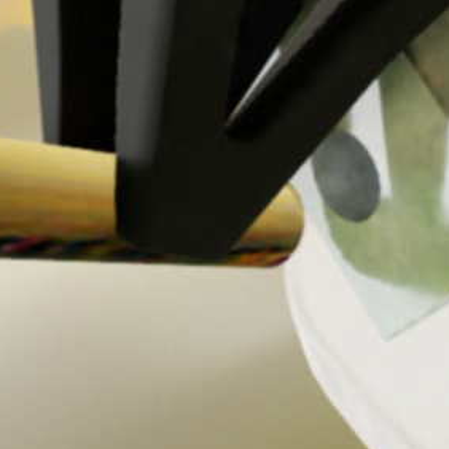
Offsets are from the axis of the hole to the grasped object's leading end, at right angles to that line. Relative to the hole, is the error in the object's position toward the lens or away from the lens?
Away from the lens

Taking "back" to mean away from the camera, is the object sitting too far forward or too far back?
too far back

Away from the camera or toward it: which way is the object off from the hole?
away

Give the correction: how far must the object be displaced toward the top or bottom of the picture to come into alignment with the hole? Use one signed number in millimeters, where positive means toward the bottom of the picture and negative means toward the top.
-2.2 mm

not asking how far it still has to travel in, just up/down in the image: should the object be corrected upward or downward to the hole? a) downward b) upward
b

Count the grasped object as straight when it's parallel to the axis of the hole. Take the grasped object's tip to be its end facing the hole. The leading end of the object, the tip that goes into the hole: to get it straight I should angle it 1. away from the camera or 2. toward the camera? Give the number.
2

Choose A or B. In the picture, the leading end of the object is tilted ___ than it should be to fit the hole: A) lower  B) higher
A

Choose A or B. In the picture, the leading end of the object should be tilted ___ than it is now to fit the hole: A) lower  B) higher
B
